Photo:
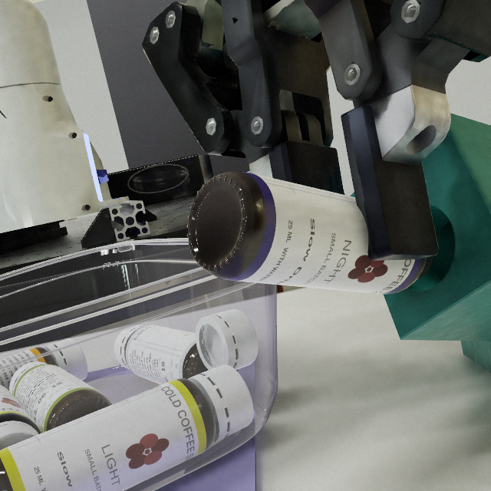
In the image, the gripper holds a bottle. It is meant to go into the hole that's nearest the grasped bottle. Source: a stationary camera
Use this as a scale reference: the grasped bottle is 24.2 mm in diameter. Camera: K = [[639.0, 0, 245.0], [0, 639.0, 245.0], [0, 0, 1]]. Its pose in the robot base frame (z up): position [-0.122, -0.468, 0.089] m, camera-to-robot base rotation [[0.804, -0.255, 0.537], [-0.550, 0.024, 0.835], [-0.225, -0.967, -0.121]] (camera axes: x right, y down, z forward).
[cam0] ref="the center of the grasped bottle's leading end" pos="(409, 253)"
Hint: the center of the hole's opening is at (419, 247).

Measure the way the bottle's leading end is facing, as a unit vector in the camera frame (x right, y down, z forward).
[0.76, 0.10, 0.64]

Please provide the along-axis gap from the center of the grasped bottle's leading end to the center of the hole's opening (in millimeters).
5 mm

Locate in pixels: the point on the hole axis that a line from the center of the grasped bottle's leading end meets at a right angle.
(406, 245)

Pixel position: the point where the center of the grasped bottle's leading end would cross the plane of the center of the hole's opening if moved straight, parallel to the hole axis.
(422, 255)

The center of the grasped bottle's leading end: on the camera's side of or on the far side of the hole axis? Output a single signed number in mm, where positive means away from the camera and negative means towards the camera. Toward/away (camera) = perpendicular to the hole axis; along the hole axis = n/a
-1

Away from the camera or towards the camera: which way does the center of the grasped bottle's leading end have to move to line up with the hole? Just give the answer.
away

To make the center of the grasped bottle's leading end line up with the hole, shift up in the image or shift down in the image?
up

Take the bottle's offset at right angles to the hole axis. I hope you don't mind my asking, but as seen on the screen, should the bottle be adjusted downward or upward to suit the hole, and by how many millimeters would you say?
Upward, 2 mm

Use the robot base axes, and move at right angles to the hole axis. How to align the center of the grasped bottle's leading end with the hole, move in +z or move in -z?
+z

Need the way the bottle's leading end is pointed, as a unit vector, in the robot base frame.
[0.93, 0.12, -0.35]

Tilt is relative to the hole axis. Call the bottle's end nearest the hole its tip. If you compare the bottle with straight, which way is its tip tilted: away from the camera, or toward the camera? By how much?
Away from the camera, 6.6 degrees

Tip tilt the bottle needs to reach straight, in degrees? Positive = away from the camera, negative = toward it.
-6.6°

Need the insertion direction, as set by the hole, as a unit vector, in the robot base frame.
[0.94, 0.00, -0.34]

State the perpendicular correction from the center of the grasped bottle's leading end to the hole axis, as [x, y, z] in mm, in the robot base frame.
[0.8, 1.2, 2.2]

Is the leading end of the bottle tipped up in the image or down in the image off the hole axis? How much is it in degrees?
down, 1.5 deg
